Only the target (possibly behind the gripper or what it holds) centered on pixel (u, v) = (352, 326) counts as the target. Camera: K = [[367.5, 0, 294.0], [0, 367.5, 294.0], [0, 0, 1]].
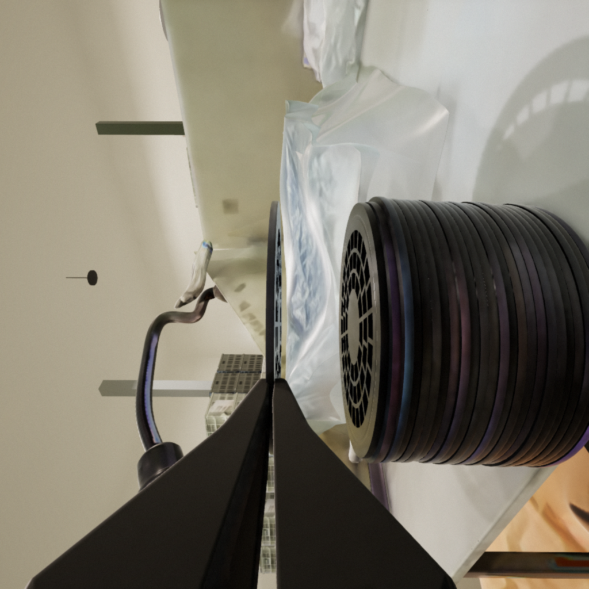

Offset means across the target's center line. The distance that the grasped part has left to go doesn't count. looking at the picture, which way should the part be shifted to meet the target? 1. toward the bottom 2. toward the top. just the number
1
